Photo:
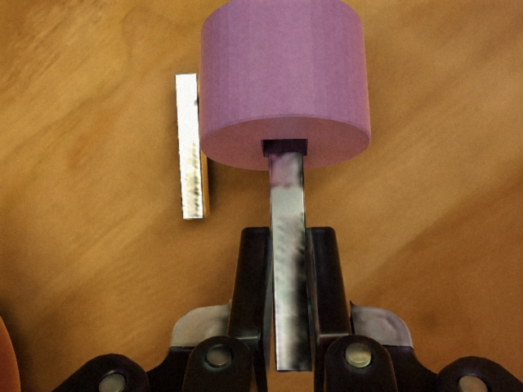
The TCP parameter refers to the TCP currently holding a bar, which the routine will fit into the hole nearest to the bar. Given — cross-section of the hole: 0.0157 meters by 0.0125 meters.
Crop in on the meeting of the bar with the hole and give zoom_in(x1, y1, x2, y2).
zoom_in(200, 110, 410, 320)
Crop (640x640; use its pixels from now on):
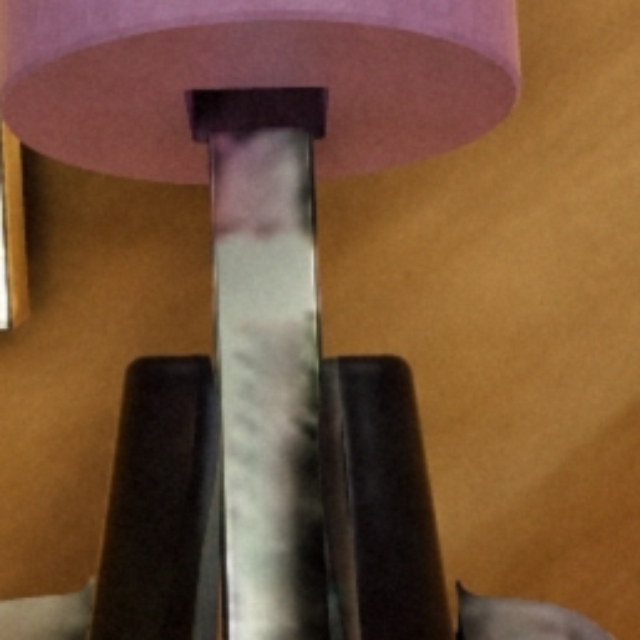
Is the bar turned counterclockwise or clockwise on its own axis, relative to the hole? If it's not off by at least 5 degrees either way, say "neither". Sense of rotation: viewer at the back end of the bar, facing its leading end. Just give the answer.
neither
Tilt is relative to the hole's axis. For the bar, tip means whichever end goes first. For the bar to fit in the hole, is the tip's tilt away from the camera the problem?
Yes
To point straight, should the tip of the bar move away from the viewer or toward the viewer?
toward
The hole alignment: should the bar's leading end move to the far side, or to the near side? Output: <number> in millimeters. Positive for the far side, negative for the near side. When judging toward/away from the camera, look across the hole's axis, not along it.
-6
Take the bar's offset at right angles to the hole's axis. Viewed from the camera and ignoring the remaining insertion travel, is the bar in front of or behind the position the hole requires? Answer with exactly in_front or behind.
behind
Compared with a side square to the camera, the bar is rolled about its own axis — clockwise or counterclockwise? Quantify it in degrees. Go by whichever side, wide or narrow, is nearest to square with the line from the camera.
1.4 degrees counterclockwise
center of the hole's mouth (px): (257, 115)
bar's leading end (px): (262, 149)
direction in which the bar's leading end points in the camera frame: [0.00, -0.97, 0.26]
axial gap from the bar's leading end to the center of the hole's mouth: 1 mm
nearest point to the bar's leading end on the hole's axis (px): (258, 130)
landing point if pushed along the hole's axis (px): (261, 135)
